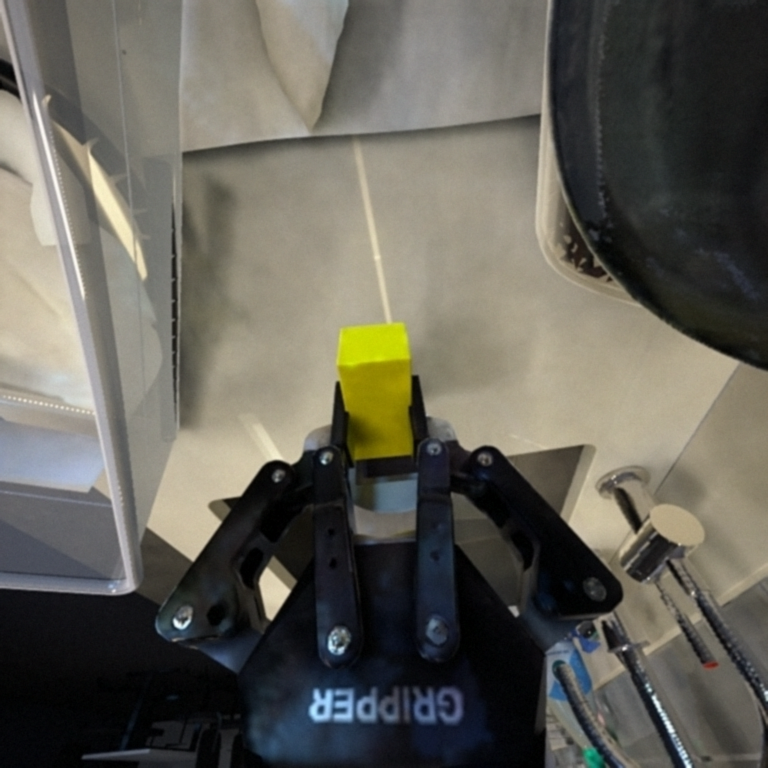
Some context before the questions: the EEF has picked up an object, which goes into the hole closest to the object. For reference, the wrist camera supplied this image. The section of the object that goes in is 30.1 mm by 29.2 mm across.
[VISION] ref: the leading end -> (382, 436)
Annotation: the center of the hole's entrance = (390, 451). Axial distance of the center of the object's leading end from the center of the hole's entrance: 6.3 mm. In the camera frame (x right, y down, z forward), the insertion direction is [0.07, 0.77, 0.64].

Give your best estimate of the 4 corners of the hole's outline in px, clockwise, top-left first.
(361, 433), (415, 428), (423, 472), (363, 478)
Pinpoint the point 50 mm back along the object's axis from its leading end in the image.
(374, 361)
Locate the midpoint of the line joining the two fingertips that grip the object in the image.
(378, 390)
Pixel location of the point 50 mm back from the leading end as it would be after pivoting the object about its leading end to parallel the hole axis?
(374, 361)
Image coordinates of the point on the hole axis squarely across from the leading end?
(390, 444)
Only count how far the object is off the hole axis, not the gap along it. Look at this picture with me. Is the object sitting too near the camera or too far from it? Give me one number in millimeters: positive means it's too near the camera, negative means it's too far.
-5.9 mm
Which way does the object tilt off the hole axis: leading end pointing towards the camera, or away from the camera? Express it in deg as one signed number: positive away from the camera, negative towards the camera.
0
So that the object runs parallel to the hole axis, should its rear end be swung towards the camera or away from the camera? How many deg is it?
0°
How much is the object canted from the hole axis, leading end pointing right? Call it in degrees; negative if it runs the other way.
0
